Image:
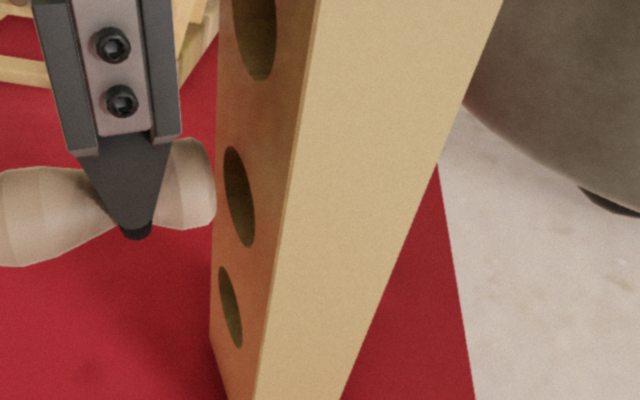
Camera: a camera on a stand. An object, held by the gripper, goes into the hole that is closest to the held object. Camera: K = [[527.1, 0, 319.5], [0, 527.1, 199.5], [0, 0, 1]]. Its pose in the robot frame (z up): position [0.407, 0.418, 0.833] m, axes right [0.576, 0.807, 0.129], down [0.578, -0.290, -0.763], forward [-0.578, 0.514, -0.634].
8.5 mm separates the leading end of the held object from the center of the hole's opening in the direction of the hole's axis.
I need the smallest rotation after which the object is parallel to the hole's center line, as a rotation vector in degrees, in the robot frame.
[-1, 0, 1]
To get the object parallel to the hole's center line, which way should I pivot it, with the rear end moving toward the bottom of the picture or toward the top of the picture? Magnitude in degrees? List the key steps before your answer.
Leading end at (207, 179)
30 mm back along its center line: (80, 198)
If it were straight, that would be at (79, 198)
The difference has a component of 0.1 px toward the bottom of the picture
At about 4.28 px/mm, that's 0.1 / 4.28 = 0.0 mm
Its rear end leans asin(0.0 / 30) = 0° that way
Answer: 0°
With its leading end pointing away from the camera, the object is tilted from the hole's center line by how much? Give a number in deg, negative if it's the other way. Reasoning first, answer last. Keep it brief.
If it were straight, the object would be seen about 79° from end-on
It's seen about 80° from end-on
Its rear end leans 80 - 79 = 1° further from the camera, so its leading end points nearer to the camera
Answer: -1
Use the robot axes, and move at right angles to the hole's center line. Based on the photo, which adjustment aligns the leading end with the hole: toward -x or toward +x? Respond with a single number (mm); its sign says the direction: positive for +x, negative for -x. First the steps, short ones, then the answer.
Move toward the bottom of the picture ≈ 5.8 mm, along [0.63, -0.13, -0.76]
Move further from the camera ≈ 5.5 mm, along [-0.75, 0.16, -0.65]
x: 5.8 × 0.63 + 5.5 × -0.75 = -0.5 mm
Answer: -0.5
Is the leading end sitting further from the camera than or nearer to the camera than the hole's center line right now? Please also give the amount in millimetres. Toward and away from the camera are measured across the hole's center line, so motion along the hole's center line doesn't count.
Nearer, 5.5 mm
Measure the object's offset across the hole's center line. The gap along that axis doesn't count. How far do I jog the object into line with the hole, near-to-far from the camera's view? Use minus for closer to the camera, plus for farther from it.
+5.5 mm
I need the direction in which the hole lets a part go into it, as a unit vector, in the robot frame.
[0.21, 0.98, 0.00]
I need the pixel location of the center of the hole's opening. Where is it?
(238, 196)
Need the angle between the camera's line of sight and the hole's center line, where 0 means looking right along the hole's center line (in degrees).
76°
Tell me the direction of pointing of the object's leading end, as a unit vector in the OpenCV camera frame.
[0.92, -0.17, 0.36]
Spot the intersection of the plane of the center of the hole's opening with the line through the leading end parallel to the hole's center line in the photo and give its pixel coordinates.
(239, 174)
